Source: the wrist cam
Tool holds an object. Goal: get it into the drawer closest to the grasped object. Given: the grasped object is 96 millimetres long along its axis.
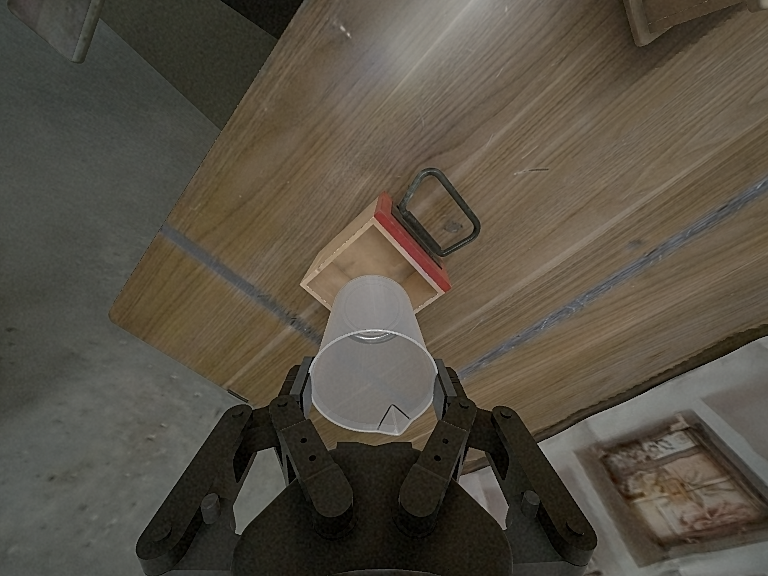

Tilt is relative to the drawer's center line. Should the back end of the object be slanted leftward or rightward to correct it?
It should be slanted leftward.
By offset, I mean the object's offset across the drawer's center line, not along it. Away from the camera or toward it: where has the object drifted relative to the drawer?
Toward it
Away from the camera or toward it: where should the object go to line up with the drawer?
Away from it
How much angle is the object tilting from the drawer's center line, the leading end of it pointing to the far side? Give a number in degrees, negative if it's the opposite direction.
7
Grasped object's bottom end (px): (372, 308)
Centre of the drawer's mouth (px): (372, 289)
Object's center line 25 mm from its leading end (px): (372, 322)
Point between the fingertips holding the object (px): (373, 368)
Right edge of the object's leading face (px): (405, 311)
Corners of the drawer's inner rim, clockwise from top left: (305, 284), (373, 223), (438, 293), (371, 340)
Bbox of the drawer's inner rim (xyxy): [305, 223, 438, 340]
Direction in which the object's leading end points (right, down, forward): [-0.05, -0.40, 0.91]
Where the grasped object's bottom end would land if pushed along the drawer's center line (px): (376, 276)
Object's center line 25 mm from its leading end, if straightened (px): (369, 325)
